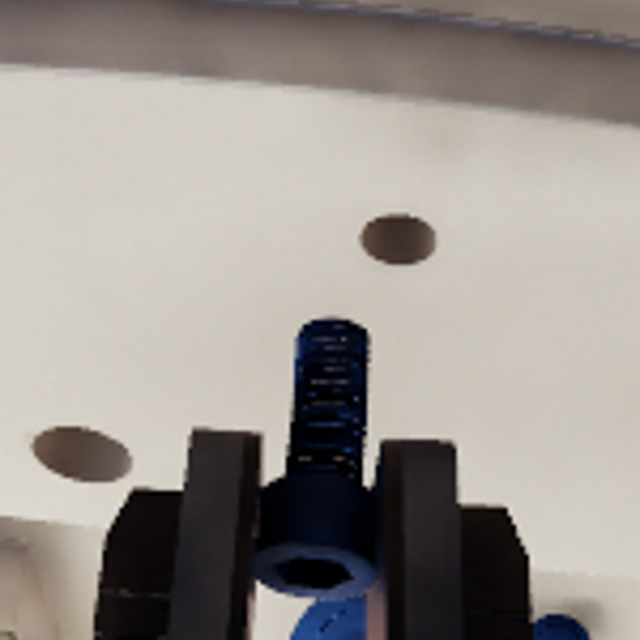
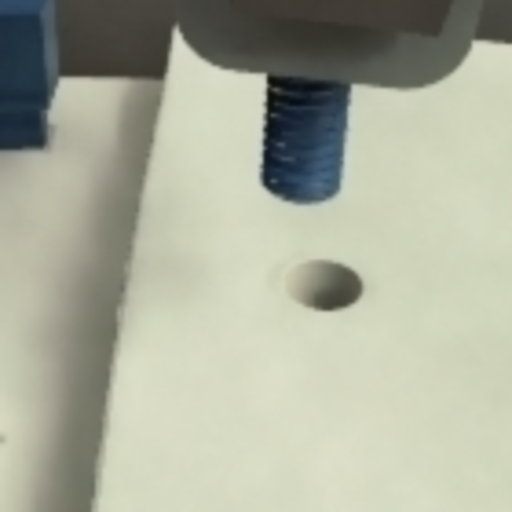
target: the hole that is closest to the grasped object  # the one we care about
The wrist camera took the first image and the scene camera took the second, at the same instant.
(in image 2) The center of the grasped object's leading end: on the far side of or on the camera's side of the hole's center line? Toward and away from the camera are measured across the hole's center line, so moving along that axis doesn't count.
Camera's side
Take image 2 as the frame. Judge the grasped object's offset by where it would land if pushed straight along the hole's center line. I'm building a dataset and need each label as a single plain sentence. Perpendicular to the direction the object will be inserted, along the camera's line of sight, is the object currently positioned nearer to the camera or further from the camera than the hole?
It is positioned nearer to the camera.
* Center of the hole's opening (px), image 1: (399, 240)
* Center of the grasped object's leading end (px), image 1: (333, 335)
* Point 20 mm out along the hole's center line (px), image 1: (389, 382)
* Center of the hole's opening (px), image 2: (322, 283)
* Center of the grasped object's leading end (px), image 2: (300, 184)
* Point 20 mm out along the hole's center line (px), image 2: (341, 132)
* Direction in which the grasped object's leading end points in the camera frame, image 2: [-0.09, 0.75, 0.66]
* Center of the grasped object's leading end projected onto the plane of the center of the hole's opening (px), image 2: (287, 320)
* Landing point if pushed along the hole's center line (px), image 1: (345, 211)
